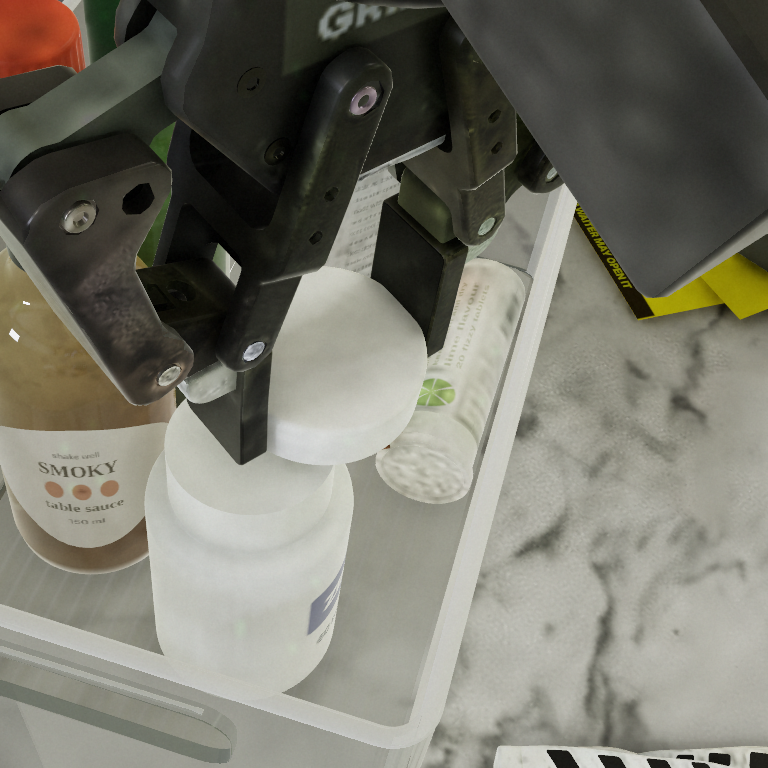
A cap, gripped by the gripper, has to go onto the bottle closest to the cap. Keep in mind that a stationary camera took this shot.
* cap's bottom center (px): (318, 378)
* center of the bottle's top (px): (251, 441)
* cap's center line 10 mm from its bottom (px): (323, 353)
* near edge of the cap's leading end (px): (314, 466)
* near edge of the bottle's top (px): (245, 515)
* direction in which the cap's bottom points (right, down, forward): [-0.15, 0.56, 0.82]
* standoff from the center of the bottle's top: 14.3 mm
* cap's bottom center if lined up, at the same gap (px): (252, 405)
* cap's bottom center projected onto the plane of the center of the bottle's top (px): (315, 414)
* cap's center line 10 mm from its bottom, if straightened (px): (320, 351)
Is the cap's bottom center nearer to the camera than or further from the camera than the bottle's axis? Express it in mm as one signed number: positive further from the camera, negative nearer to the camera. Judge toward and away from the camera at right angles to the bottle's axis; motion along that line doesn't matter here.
8.7
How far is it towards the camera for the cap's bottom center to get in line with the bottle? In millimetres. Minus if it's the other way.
8.7
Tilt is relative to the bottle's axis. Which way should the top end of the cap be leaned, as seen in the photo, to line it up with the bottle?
Left
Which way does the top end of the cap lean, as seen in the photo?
Right
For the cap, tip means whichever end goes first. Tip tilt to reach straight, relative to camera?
3.2° toward the camera.
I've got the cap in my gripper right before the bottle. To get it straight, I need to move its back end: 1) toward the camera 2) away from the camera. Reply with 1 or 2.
2
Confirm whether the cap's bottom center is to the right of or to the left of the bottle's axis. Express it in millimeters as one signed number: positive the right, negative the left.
14.7
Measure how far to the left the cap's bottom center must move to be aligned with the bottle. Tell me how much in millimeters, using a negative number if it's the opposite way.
14.7
